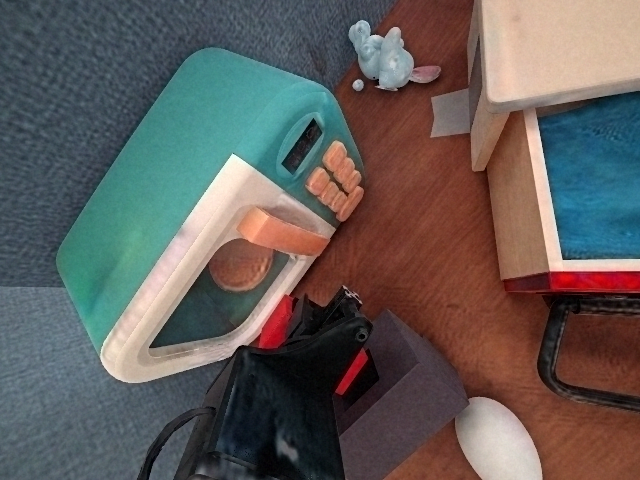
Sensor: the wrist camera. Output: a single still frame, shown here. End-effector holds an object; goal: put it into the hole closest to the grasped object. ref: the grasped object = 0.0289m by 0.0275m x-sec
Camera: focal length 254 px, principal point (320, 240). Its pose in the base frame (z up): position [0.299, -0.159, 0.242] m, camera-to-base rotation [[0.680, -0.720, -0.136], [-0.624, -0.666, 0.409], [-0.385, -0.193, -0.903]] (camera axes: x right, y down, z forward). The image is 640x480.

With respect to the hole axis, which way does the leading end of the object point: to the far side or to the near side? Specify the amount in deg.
0°
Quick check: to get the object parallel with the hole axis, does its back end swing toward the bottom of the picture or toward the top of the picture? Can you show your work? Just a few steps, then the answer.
Leading end at (349, 362)
50 mm back along its center line: (285, 328)
If it were straight, that would be at (291, 318)
The difference has a component of 11.6 px toward the bottom of the picture
At about 1.69 px/mm, that's 11.6 / 1.69 = 6.9 mm
Its back end leans asin(6.9 / 50) = 8° that way, so its leading end points toward the top of the picture
Final answer: up
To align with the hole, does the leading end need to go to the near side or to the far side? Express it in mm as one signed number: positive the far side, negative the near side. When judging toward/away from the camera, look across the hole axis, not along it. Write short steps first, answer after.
Leading end at (349, 362), hole at (357, 377)
Gap along the axis ≈ 5.7 mm
Pushed straight in, it lands at (356, 367)
Its miss has a component of 6.2 px to the far side
Scale that way ≈ 0.89 px/mm
Offset = 6.2 / 0.89 = 7.0 mm
Final answer: -7.0
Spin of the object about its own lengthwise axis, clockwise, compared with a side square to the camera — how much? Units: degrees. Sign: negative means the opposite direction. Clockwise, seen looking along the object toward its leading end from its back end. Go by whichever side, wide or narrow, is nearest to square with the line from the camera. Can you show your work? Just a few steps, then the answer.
Across its leading end, its midline runs from (337, 380) to (362, 345)
Square to the camera, that would run from (340, 385) to (358, 341)
So it's rolled about 25° clockwise
Final answer: 25
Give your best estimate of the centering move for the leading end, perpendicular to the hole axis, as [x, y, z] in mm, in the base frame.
[-0.8, -4.6, 6.8]
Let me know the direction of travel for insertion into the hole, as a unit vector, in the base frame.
[0.03, -0.83, -0.56]
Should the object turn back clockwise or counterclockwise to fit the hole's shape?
clockwise
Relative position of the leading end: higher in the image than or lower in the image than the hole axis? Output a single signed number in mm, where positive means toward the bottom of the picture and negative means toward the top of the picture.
-4.4
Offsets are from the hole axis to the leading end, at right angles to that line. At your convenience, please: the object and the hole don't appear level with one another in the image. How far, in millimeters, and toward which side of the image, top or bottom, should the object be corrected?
Toward the bottom, 4.4 mm
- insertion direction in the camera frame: [0.75, 0.64, 0.17]
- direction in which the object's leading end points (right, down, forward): [0.82, 0.53, 0.21]
